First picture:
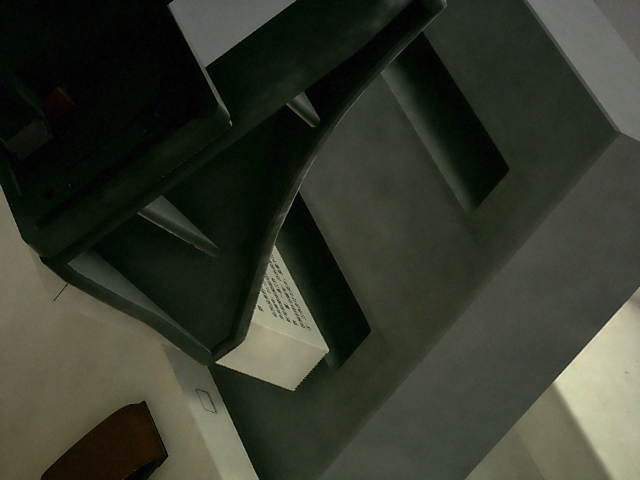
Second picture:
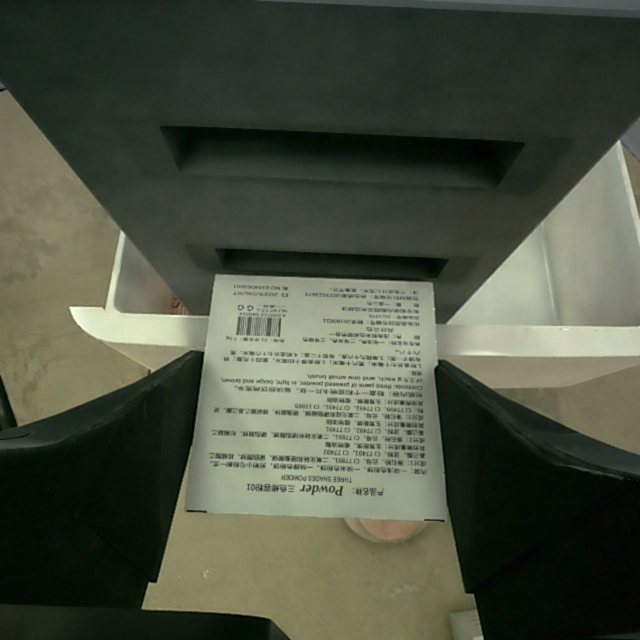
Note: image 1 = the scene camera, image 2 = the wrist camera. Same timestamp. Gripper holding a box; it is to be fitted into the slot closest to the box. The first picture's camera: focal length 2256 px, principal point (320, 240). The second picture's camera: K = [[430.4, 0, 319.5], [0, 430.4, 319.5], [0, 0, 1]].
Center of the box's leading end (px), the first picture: (261, 271)
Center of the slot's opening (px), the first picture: (300, 251)
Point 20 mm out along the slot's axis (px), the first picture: (242, 228)
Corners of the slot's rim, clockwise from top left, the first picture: (270, 137), (372, 330), (333, 375), (235, 180)
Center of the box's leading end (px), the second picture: (323, 286)
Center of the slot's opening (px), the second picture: (331, 263)
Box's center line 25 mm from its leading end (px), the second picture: (321, 351)
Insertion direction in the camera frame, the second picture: [0.04, -0.95, 0.32]
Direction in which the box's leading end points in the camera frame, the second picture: [0.04, -0.94, 0.35]
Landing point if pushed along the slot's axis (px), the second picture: (324, 276)
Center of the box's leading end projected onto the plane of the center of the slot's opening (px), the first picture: (273, 275)
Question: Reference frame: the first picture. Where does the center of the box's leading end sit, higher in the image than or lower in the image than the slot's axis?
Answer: Lower
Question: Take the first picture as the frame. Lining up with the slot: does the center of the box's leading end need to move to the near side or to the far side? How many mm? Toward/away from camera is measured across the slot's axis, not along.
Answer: 7 mm to the near side
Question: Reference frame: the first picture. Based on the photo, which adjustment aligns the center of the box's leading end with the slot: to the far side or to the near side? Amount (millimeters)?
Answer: 7 mm to the near side
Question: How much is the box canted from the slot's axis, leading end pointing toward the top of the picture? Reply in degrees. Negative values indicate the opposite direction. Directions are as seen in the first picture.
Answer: -1
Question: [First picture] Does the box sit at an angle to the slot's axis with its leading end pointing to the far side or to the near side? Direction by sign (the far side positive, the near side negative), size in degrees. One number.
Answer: 1
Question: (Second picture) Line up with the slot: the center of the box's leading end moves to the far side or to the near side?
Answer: Near side
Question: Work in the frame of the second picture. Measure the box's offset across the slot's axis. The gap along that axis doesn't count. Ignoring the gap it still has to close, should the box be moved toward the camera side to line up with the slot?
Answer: Yes
